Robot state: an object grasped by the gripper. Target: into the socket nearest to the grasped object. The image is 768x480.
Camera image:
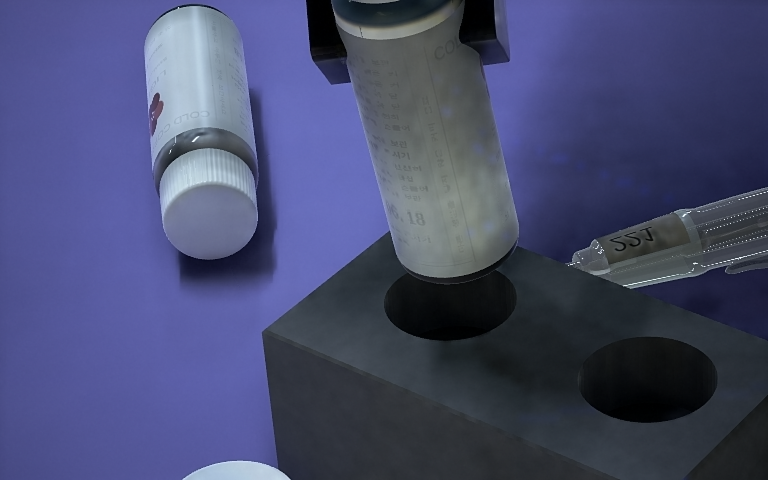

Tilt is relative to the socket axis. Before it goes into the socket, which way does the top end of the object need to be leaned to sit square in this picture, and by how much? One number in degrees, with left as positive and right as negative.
-8°

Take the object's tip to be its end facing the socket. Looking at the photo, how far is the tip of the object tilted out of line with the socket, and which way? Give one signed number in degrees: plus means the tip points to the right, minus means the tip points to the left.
8°

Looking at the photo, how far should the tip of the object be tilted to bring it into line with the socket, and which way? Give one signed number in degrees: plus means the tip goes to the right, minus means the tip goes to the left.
-8°

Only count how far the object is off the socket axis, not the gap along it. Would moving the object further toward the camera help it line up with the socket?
No

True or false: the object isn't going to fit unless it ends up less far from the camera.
False

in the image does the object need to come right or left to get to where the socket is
left

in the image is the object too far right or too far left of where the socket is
too far right

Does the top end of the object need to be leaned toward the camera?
No

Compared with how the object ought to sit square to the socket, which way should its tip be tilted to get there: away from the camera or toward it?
Toward it
